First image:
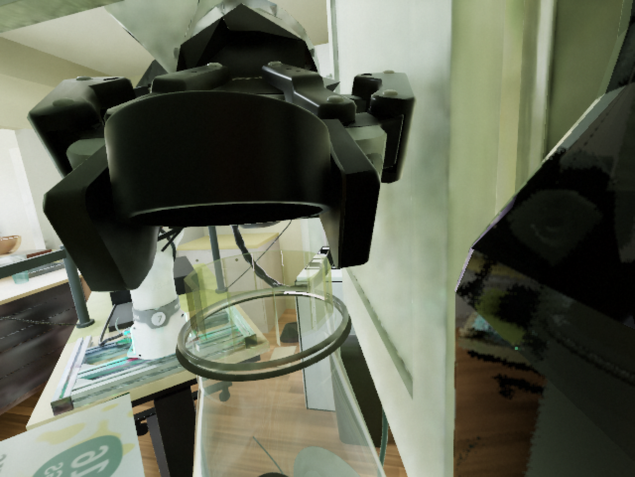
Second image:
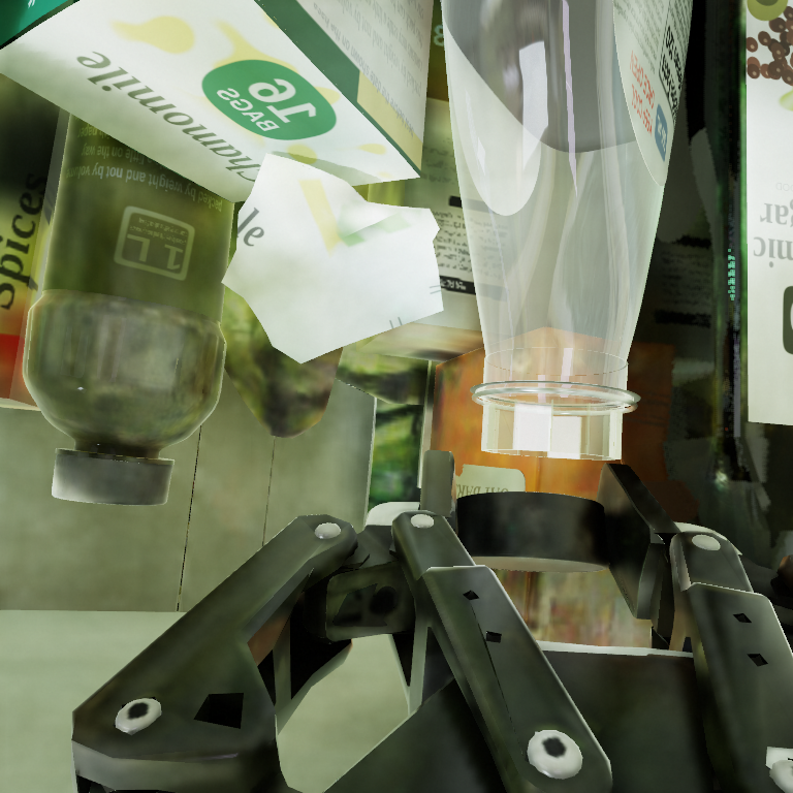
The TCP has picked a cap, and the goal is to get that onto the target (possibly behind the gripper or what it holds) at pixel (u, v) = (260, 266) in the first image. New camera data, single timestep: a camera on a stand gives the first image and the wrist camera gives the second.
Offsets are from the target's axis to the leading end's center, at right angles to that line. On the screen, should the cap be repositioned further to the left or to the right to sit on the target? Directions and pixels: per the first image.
It should be repositioned further to the right.
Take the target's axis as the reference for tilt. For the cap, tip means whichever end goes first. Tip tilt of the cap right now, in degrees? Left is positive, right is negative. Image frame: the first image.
+3°
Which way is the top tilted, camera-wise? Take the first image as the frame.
Away from the camera.
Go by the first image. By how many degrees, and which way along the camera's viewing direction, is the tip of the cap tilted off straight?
12° toward the camera
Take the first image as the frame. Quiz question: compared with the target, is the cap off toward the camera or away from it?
Toward it
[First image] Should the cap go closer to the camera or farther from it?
Farther
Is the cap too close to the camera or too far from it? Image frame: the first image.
Too close
